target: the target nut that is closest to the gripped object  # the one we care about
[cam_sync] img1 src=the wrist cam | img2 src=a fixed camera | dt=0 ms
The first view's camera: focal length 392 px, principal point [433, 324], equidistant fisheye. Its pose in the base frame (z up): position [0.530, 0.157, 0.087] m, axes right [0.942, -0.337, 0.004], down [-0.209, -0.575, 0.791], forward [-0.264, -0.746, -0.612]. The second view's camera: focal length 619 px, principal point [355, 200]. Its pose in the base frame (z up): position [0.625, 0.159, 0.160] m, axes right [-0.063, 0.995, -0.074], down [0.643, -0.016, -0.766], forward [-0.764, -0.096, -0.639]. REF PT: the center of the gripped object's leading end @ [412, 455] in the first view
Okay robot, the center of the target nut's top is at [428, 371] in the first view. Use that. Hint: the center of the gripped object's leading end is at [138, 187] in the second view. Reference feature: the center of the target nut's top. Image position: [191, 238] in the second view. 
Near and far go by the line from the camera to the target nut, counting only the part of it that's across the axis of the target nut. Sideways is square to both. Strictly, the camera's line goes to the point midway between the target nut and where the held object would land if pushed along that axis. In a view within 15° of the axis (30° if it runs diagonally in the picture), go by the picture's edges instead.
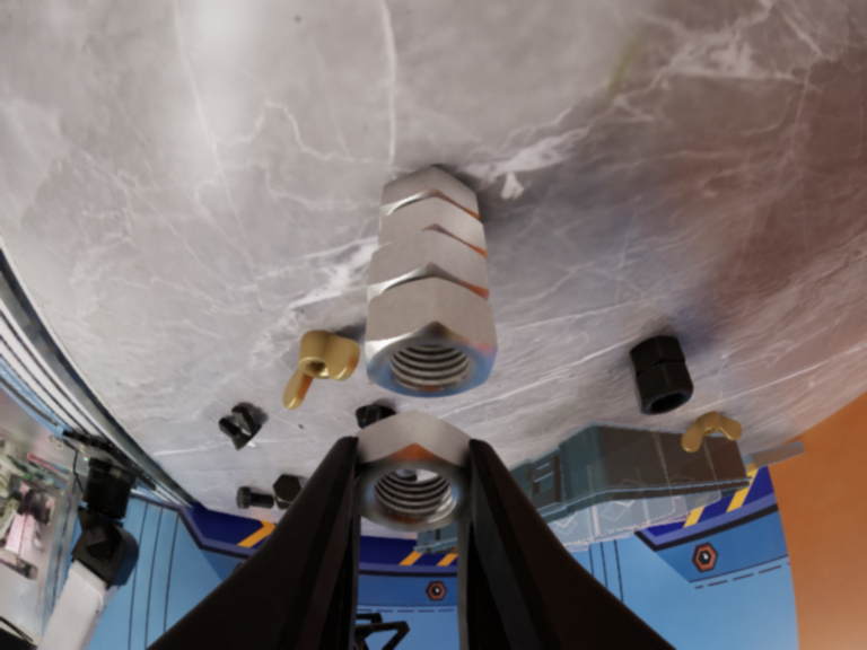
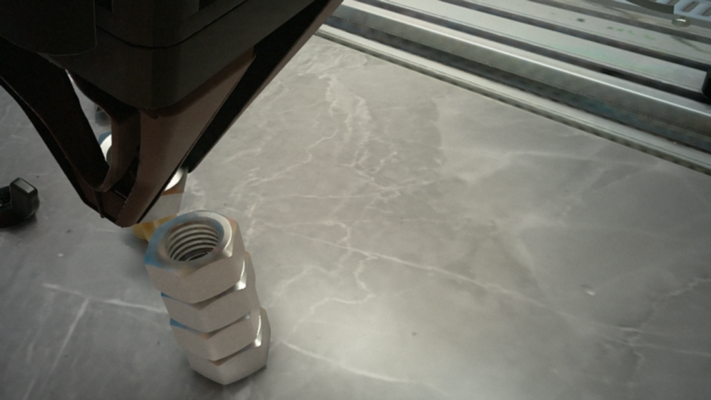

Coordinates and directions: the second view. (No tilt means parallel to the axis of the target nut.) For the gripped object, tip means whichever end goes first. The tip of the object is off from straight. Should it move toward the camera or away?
toward

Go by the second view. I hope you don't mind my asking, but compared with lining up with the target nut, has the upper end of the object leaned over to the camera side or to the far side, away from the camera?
Camera side

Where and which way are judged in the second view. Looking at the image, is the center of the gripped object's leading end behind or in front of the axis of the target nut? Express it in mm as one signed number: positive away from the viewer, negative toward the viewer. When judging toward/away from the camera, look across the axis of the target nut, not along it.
14.8

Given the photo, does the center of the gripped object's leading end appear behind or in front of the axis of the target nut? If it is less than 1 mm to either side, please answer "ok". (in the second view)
behind

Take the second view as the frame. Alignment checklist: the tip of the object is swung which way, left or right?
left

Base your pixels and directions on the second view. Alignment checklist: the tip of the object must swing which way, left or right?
right
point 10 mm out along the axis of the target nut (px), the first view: [428, 421]
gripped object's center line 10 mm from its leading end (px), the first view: [412, 491]
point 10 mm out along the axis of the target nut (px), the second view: [182, 209]
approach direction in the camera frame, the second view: [0.07, 0.77, 0.64]
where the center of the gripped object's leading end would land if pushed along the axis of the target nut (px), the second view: [149, 216]
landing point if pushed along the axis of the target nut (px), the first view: [413, 410]

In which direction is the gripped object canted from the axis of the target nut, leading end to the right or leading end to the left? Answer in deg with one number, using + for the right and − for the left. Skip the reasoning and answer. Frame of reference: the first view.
-1

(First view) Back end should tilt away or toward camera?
away

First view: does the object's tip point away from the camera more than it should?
yes

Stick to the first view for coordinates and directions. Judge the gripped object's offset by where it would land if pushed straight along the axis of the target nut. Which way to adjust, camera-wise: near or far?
Near.

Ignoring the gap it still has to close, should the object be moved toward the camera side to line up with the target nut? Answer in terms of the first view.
Yes
